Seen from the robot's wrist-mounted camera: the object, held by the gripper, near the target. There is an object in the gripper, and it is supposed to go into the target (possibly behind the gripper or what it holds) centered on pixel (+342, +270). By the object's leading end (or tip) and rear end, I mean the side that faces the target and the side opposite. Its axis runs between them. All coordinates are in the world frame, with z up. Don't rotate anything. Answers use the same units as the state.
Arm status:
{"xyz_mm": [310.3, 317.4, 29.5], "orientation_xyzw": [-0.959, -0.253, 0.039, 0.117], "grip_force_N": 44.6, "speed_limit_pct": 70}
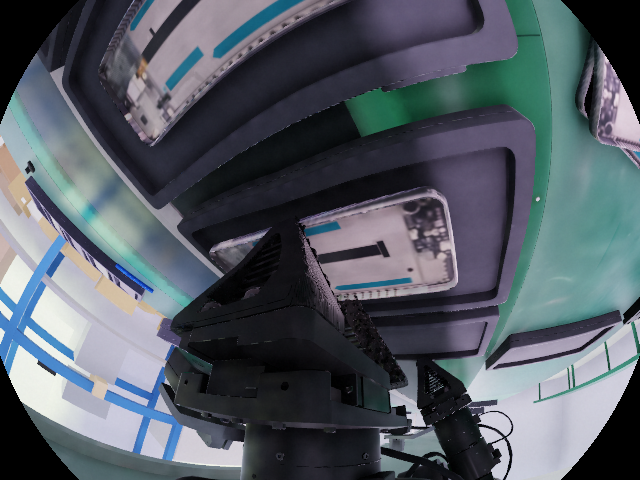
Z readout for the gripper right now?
29.5
